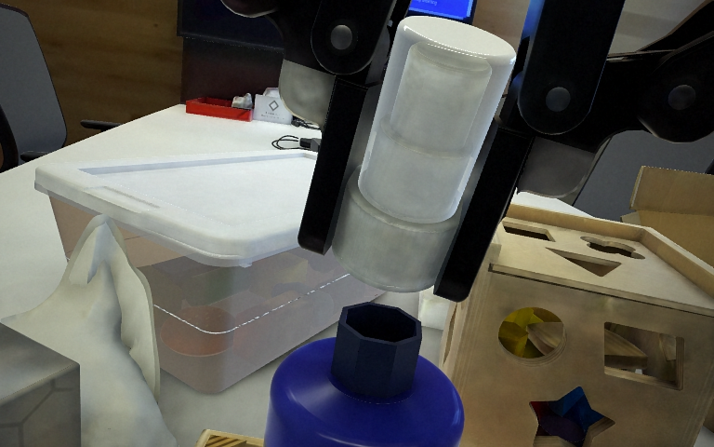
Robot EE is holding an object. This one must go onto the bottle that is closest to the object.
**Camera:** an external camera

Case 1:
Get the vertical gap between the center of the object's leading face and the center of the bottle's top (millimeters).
19.1 mm
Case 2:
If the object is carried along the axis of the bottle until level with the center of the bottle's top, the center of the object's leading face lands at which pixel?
[375, 322]
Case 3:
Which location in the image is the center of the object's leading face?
[388, 251]
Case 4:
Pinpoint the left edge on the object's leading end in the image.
[332, 235]
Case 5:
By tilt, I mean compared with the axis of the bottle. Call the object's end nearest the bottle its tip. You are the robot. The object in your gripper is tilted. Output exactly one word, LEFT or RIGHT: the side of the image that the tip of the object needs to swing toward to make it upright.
RIGHT
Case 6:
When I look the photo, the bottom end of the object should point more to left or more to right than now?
right
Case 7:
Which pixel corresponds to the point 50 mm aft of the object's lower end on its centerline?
[456, 40]
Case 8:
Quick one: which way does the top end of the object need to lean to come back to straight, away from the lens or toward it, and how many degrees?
Away from the lens, 19.5°
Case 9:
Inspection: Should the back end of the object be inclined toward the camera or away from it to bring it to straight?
The back end should be inclined 19.5° away from the camera.
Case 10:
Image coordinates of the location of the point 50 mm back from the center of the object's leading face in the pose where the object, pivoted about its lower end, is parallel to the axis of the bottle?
[428, 28]
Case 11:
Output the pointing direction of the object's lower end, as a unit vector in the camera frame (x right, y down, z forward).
[-0.21, 0.78, 0.59]
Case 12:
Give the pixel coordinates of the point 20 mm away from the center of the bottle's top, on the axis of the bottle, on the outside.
[394, 247]
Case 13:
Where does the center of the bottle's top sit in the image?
[380, 321]
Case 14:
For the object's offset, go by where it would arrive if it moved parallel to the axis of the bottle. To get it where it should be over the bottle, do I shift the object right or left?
right
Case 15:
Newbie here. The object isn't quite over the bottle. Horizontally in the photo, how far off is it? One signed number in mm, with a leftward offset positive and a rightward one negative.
+1.3 mm
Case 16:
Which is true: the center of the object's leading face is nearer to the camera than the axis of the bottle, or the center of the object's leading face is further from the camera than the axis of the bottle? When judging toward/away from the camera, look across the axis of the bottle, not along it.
Nearer
